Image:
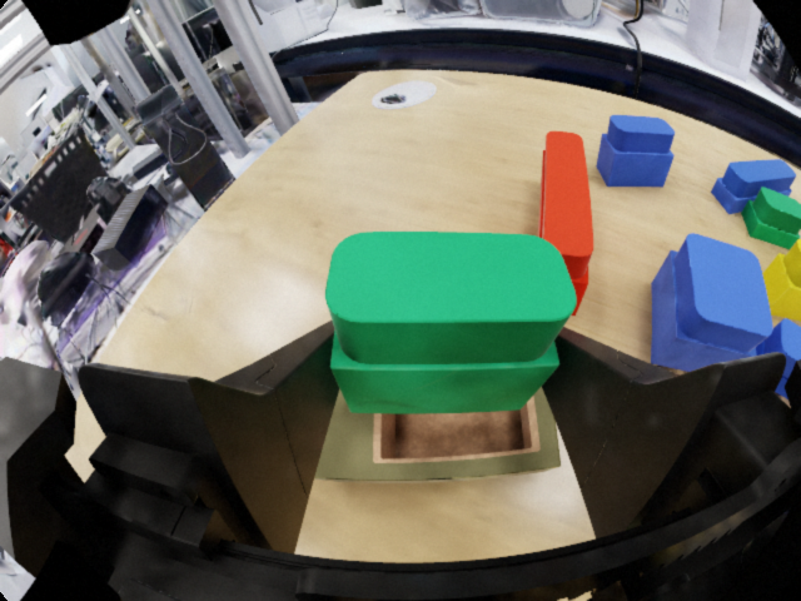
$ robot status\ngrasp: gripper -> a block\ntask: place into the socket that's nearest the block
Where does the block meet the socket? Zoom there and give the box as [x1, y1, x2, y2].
[300, 220, 590, 510]
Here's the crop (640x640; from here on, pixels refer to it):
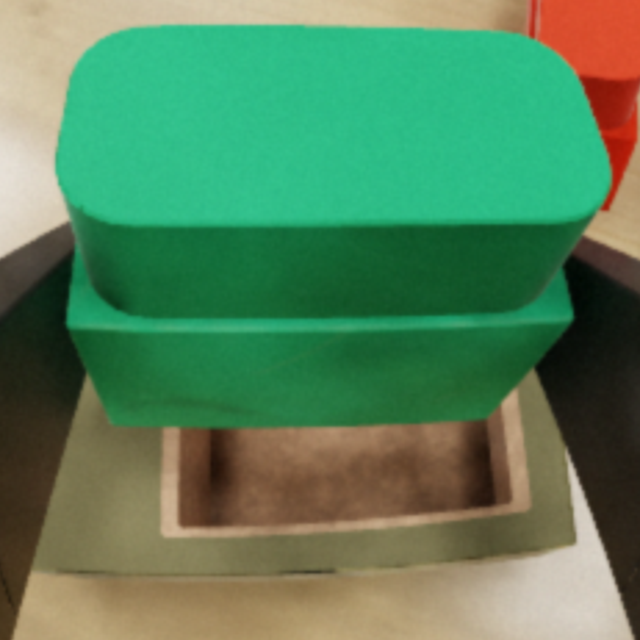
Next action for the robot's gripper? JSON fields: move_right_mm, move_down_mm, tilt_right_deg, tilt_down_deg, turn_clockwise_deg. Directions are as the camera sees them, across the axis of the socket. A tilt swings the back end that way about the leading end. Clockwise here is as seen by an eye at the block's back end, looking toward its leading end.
{"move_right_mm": 3.2, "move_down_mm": 9.8, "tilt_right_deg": -12, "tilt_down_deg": 4, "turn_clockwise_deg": 0}
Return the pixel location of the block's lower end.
(300, 340)
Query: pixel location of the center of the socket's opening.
(338, 435)
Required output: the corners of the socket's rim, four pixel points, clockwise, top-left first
(180, 365), (491, 334), (512, 503), (177, 528)
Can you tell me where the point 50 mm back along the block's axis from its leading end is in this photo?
(333, 159)
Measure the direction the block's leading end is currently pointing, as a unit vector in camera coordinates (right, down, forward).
[0.01, 0.60, 0.80]
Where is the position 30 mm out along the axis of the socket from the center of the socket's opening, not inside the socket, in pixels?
(323, 398)
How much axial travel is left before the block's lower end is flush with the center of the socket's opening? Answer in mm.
Hard to tell when looking along the axis: about 24 to 41 mm. A look from the side would help.
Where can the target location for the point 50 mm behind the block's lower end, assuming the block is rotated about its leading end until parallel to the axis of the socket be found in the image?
(240, 194)
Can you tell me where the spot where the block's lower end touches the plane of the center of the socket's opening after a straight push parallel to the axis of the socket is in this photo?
(321, 391)
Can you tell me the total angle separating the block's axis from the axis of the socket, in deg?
13.2°
